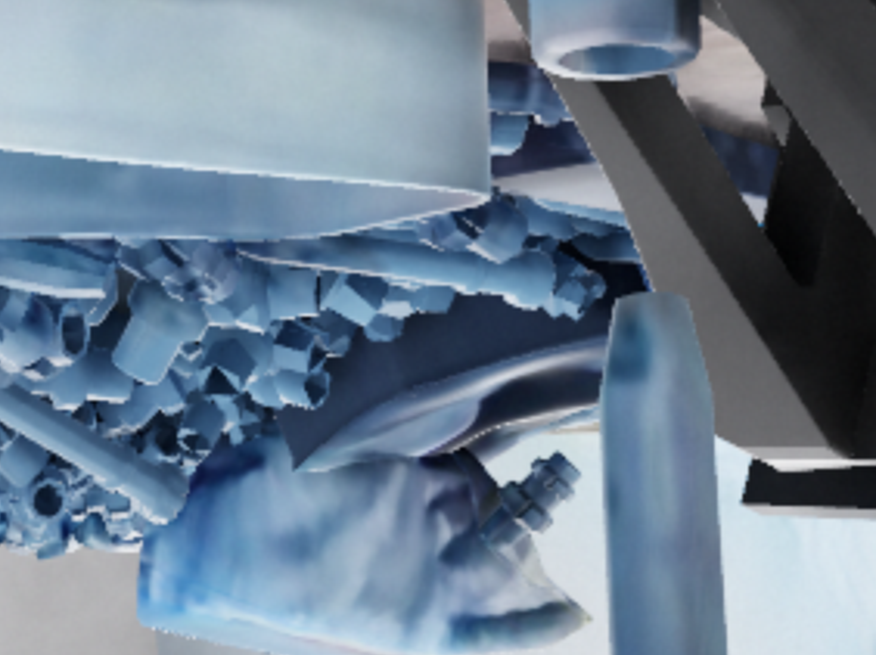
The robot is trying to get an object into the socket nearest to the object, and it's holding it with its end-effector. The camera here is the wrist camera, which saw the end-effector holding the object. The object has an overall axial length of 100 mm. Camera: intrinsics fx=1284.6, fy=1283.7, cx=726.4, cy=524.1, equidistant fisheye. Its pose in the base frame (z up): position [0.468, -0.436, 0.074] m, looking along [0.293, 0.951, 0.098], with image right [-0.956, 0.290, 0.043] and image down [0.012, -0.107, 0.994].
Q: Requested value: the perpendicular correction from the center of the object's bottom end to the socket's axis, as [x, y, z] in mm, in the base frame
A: [0.0, -6.4, 0.0]

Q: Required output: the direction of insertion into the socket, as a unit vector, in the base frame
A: [0.00, 0.00, -1.00]

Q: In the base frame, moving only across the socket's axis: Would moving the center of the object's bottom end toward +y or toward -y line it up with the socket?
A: -y

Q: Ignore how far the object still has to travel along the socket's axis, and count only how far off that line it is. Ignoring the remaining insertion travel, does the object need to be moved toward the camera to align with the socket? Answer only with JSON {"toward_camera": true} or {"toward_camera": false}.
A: {"toward_camera": true}

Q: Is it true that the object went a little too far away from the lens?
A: Yes

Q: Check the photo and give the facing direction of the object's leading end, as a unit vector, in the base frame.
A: [0.07, 0.18, -0.98]

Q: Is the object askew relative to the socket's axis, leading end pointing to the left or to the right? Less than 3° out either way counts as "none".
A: none

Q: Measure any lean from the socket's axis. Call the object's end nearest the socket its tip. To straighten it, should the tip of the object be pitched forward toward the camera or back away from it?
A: The tip should be pitched forward toward the camera.

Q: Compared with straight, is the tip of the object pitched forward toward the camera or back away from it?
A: The tip is pitched back away from the camera.

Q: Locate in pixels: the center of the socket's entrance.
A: (616, 59)

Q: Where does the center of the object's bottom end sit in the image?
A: (650, 301)

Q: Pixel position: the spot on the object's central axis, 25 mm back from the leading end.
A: (664, 571)

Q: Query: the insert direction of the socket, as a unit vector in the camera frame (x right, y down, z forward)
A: [-0.04, -0.99, -0.10]

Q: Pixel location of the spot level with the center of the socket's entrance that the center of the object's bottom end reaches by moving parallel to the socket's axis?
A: (641, 74)

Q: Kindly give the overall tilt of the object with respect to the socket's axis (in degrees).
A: 11°
